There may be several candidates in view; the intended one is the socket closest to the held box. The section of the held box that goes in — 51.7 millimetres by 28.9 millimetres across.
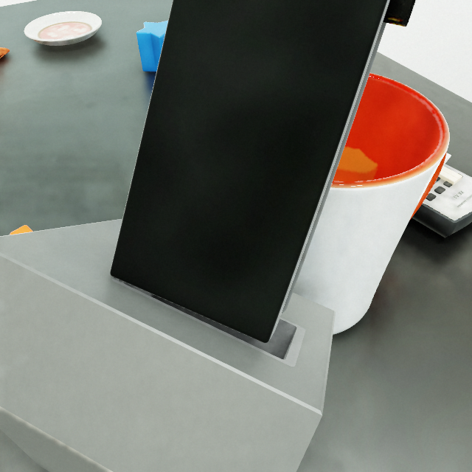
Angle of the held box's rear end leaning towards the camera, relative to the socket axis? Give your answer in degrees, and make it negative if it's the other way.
4
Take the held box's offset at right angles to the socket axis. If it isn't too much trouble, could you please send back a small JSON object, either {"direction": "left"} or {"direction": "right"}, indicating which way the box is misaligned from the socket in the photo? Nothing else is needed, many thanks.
{"direction": "left"}
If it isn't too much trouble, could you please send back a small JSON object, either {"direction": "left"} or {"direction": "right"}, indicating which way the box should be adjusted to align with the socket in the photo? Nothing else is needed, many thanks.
{"direction": "right"}
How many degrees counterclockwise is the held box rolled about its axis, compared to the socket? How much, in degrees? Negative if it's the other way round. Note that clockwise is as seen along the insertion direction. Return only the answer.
-1
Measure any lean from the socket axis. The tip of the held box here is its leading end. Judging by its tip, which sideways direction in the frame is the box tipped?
Right
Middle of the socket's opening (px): (215, 306)
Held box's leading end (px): (201, 295)
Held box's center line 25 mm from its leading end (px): (223, 221)
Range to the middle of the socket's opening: 14.1 cm
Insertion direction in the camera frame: [-0.35, 0.92, 0.20]
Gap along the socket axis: 1.9 mm
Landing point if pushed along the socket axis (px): (199, 300)
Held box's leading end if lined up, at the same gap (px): (217, 300)
